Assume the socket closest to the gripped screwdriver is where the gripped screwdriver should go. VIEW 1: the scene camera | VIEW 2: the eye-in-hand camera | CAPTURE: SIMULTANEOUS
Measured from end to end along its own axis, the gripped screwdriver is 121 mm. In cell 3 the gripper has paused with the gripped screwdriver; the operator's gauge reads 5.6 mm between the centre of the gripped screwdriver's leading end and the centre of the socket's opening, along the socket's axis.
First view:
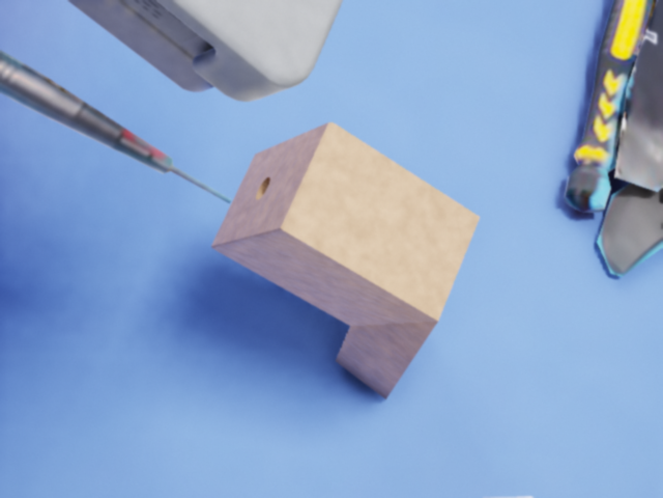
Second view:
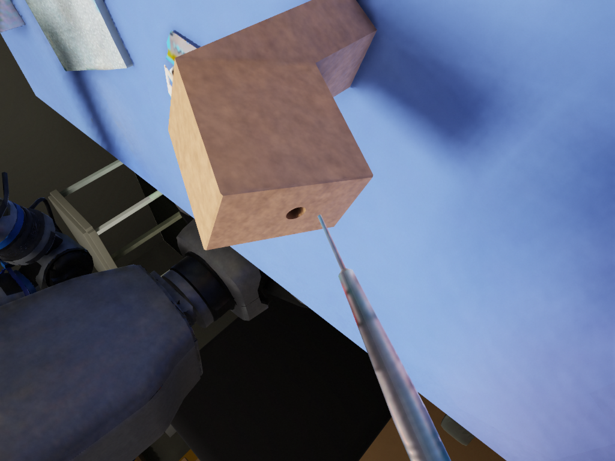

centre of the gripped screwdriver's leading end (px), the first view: [230, 201]
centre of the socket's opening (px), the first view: [263, 188]
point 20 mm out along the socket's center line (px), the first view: [199, 150]
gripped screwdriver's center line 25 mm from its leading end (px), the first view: [148, 155]
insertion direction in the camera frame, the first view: [0.80, 0.47, 0.36]
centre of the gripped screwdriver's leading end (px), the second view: [319, 215]
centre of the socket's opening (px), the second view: [295, 213]
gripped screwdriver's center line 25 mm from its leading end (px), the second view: [353, 291]
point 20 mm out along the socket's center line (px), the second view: [319, 270]
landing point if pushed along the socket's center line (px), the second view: [312, 200]
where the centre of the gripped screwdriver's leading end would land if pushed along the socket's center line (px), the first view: [247, 211]
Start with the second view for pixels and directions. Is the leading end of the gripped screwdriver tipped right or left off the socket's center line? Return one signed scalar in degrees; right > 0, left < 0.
-1
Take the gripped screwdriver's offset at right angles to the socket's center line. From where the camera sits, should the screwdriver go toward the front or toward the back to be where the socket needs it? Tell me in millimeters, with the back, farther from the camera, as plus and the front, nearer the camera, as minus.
+4.1 mm
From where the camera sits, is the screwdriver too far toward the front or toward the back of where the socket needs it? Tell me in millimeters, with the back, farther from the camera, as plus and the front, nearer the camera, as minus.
-4.1 mm
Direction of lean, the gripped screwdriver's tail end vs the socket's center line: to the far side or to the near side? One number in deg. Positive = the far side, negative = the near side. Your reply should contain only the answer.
0
